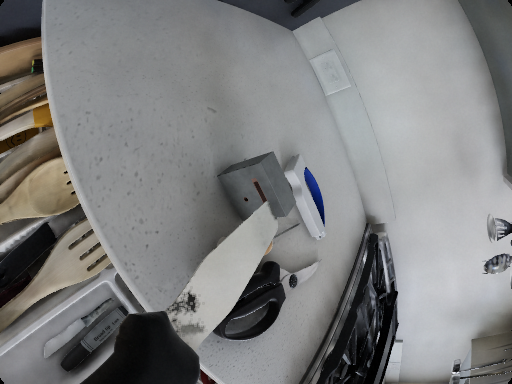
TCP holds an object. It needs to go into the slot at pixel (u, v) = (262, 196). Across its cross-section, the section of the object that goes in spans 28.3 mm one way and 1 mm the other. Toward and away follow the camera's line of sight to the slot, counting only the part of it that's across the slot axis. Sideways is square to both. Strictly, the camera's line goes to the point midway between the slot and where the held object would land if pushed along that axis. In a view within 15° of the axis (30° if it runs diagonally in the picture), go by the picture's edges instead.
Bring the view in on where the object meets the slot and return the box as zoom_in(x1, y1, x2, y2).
zoom_in(180, 160, 350, 330)
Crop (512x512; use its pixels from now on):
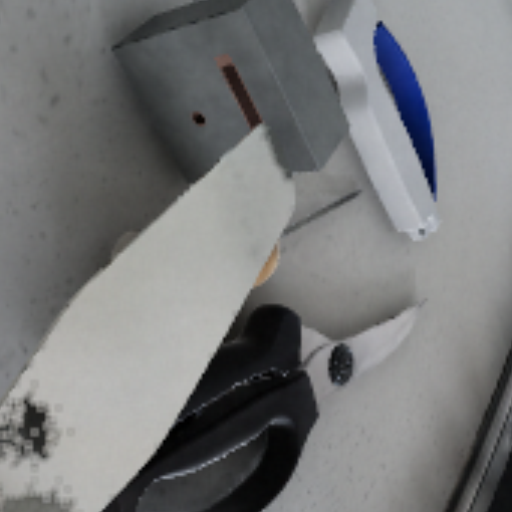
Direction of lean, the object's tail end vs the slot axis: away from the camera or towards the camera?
Towards
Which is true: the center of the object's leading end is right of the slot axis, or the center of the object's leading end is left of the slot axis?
Right
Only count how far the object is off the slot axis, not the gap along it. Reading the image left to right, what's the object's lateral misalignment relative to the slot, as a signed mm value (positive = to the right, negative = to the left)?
+18 mm
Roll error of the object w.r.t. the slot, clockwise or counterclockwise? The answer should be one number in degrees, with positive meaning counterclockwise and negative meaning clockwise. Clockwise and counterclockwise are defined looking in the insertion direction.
1
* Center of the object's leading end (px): [284, 156]
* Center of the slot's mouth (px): [249, 109]
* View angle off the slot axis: 45°
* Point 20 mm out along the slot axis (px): [216, 145]
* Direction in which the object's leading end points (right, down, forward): [0.29, -0.22, 0.93]
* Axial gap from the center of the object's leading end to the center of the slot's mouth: 8 mm
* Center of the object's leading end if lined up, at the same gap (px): [237, 123]
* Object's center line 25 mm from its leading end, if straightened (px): [244, 207]
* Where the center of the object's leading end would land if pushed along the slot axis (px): [295, 141]
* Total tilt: 24°
